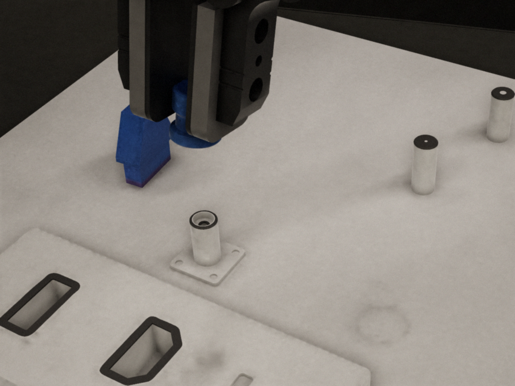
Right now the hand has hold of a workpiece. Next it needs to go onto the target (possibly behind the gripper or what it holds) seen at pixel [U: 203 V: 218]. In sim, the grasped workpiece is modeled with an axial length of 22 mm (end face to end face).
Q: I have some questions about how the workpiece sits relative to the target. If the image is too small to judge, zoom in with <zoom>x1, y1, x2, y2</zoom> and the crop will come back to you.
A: <zoom>110, 100, 310, 300</zoom>
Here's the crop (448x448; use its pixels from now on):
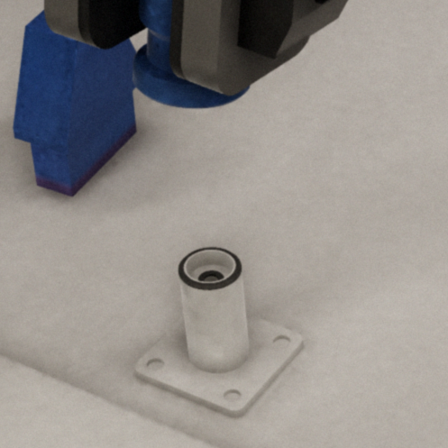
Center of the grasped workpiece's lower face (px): [191, 83]
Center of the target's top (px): [209, 266]
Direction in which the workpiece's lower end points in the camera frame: [-0.07, 0.86, 0.51]
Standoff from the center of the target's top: 29.5 mm
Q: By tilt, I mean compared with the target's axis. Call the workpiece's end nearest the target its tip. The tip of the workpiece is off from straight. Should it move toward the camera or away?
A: away
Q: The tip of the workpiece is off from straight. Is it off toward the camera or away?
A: toward
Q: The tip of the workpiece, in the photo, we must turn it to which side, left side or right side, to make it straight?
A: right
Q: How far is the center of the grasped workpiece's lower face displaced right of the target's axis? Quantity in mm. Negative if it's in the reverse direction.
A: 0.0
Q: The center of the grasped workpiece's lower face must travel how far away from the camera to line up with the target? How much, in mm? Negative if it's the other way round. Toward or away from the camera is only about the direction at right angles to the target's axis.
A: 0.1
